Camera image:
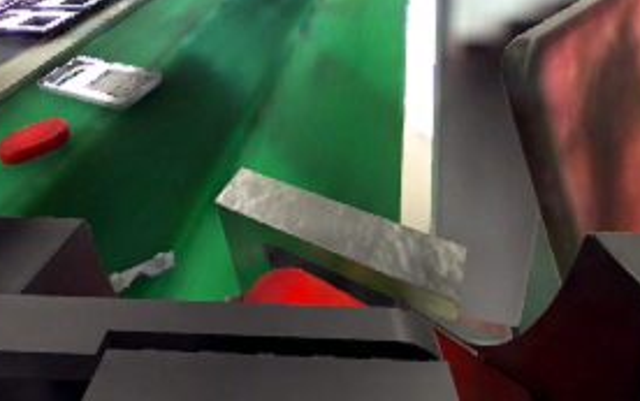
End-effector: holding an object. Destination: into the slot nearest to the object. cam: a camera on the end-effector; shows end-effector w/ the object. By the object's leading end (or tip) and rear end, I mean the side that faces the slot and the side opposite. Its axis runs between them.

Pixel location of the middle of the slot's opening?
[327, 281]
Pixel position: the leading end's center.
[339, 296]
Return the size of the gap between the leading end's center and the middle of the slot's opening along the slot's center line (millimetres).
8.6 mm
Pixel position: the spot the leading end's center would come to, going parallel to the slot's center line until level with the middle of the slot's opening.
[348, 274]
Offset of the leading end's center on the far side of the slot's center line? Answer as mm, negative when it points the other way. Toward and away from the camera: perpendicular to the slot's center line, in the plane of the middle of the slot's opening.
-12.4
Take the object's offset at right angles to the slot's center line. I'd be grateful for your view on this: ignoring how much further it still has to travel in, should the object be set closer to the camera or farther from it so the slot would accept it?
farther
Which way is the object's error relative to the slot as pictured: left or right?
Right
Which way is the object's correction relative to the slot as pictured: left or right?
Left
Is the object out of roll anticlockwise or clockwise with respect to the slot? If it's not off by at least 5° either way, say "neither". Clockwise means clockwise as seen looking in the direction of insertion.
Clockwise
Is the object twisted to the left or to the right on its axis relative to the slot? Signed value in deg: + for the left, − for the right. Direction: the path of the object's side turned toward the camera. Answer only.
-8
